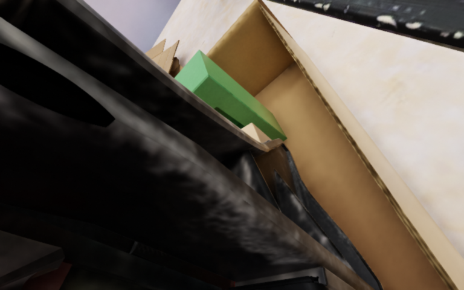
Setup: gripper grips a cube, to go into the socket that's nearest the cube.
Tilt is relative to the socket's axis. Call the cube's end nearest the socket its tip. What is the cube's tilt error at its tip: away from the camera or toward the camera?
The tip is off by 13° toward the camera.
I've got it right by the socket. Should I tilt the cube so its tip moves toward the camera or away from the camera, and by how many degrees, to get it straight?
Tip away from the camera, 13°
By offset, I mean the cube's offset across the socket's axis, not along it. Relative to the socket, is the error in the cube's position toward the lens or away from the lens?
Toward the lens
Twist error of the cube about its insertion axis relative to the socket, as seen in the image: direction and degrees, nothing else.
clockwise 7°
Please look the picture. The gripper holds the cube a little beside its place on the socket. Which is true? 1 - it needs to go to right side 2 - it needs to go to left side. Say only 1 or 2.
2
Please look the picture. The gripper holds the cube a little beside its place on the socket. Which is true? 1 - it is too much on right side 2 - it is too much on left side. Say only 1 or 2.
1
